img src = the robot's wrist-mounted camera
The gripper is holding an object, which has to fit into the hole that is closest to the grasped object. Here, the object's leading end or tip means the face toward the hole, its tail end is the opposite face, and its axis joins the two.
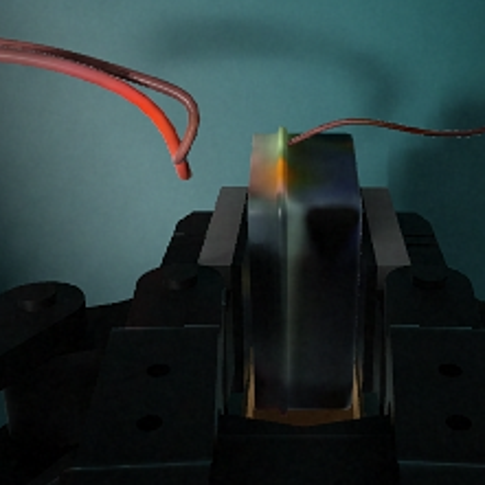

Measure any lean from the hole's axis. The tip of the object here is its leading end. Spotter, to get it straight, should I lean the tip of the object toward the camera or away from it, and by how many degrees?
Toward the camera, 8°

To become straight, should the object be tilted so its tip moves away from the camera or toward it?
It should be tilted so its tip moves toward the camera.
